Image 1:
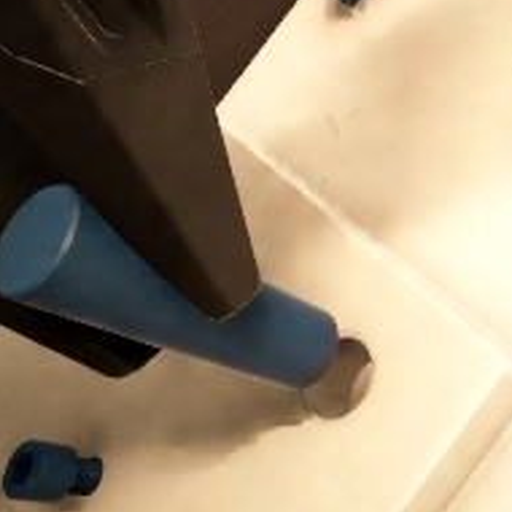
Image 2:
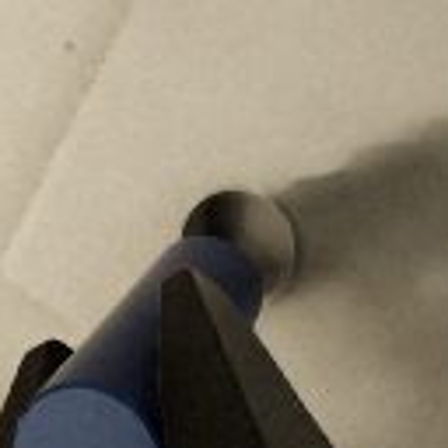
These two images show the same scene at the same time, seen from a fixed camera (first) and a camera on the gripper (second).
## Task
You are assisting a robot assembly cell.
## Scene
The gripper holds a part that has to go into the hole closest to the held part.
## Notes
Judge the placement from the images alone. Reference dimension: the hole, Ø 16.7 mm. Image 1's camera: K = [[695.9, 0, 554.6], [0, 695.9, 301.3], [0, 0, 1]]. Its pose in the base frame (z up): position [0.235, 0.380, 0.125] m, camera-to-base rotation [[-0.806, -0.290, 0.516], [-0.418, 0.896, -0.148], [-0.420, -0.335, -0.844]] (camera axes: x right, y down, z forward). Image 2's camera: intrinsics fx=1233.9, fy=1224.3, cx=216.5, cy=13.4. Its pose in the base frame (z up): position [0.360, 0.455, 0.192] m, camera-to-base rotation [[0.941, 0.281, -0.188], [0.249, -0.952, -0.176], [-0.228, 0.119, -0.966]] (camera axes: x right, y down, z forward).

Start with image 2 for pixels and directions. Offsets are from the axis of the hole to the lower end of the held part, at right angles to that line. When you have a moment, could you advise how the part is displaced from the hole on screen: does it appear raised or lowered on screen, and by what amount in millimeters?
Lowered, 2.8 mm
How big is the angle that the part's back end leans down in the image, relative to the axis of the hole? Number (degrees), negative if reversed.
1
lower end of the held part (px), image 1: (306, 348)
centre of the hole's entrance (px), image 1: (337, 377)
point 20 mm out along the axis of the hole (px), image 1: (260, 350)
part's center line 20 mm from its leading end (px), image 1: (218, 313)
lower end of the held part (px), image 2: (206, 290)
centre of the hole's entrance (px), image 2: (237, 246)
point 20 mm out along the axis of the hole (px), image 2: (204, 292)
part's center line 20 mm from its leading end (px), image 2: (166, 346)
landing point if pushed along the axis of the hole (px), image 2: (225, 263)
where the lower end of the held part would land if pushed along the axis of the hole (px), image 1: (348, 365)
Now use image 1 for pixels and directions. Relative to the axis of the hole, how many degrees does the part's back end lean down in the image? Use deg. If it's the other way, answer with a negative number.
-1
